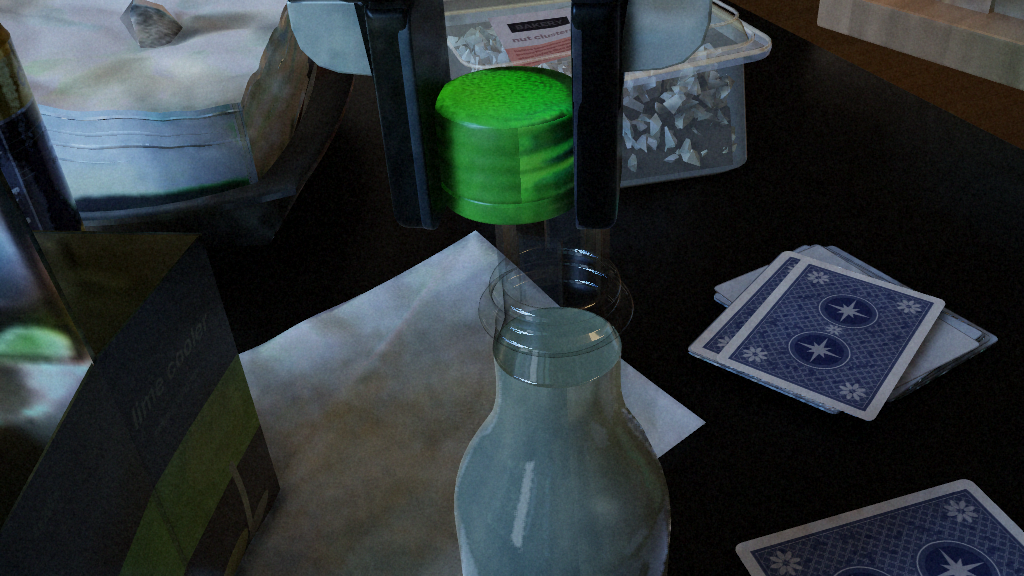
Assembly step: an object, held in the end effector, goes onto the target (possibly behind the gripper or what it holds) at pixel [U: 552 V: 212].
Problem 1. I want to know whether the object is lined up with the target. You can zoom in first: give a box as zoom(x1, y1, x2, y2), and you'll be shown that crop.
zoom(360, 30, 650, 320)
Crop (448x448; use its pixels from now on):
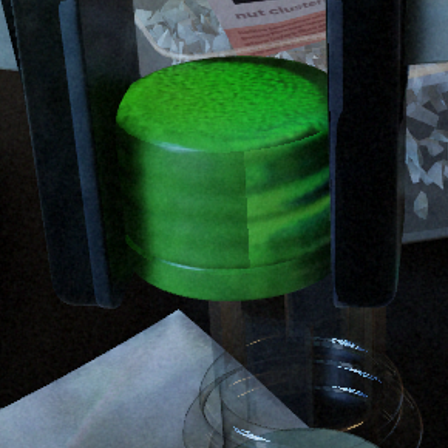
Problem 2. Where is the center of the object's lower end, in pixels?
(238, 244)
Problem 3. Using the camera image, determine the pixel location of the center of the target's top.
(296, 281)
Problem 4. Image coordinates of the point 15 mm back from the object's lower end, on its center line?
(231, 119)
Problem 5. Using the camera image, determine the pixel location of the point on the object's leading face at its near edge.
(239, 302)
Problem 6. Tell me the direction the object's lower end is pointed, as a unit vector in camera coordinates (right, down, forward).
[0.05, 0.82, 0.57]
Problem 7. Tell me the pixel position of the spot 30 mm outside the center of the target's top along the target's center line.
(288, 29)
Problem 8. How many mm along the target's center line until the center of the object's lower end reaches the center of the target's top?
5.7 mm
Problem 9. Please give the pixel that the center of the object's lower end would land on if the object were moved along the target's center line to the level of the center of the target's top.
(241, 287)
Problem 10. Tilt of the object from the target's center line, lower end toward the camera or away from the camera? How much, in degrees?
Toward, 1°
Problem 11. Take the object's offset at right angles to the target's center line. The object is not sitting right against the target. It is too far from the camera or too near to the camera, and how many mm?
Too near to the camera, by 0.8 mm.
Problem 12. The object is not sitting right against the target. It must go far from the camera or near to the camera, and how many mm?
Far from the camera, by 0.8 mm.
